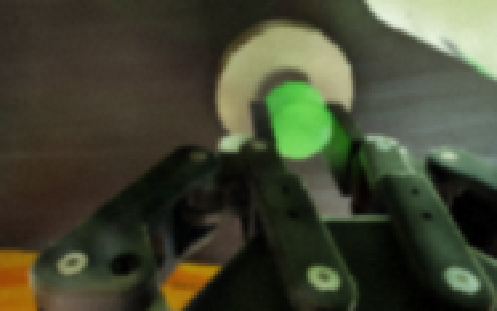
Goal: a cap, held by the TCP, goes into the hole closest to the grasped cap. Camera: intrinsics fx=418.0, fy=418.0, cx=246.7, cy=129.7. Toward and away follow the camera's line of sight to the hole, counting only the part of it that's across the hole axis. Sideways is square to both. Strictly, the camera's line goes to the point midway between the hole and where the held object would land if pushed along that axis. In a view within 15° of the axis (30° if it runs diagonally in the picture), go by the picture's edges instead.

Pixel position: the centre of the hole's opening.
(285, 97)
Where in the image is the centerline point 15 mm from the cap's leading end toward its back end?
(299, 126)
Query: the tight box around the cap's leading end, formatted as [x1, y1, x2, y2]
[261, 81, 322, 137]
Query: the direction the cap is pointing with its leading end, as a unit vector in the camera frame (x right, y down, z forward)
[-0.08, -0.47, 0.88]
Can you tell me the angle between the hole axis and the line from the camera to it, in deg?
23.5°
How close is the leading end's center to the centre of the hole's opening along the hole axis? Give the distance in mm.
Unclear from this far: about 0 to 17 mm. A closer look would help.
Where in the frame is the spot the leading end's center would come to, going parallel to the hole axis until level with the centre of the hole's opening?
(287, 99)
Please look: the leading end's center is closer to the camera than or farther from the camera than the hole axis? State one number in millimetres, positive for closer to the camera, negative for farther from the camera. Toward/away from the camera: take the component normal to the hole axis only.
-1.6
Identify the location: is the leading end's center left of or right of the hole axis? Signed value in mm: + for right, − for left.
0.2
